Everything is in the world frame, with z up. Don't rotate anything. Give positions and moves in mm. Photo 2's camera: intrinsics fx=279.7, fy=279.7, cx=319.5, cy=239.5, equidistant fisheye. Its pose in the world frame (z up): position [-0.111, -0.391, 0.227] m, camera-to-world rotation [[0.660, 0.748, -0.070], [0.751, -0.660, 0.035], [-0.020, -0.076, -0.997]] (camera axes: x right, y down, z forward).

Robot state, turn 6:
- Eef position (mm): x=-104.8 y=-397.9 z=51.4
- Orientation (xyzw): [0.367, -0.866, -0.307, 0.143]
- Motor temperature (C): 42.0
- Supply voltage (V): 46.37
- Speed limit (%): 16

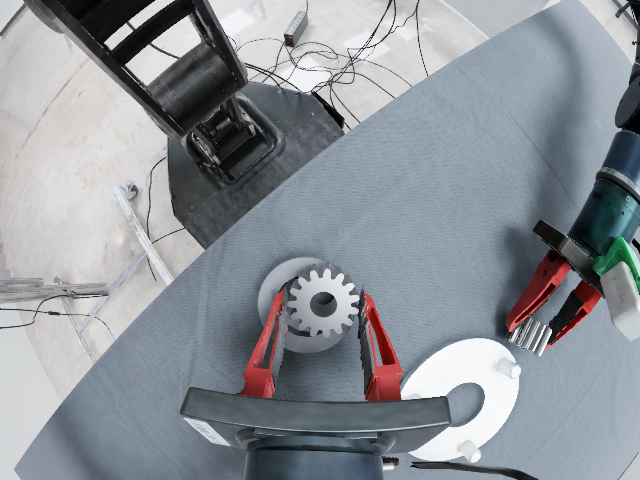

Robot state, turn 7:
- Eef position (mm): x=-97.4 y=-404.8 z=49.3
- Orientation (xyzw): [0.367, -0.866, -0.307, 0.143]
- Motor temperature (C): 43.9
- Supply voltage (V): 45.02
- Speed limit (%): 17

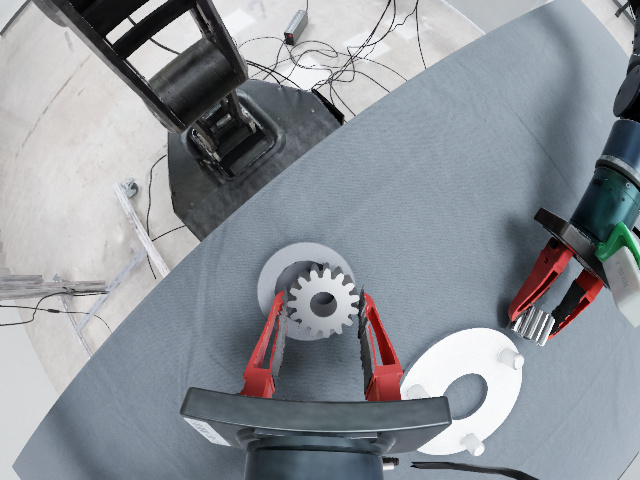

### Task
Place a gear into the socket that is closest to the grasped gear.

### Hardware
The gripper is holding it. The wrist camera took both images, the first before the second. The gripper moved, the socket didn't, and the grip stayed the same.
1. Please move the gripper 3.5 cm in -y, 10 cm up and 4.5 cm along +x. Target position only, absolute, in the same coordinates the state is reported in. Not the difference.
x=-52.4 y=-439.8 z=149.3
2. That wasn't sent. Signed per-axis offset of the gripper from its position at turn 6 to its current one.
x=7.4 y=-6.9 z=-2.1
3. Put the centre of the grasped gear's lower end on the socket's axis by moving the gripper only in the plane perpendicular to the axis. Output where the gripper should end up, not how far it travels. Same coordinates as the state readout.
x=-105.4 y=-413.4 z=49.3
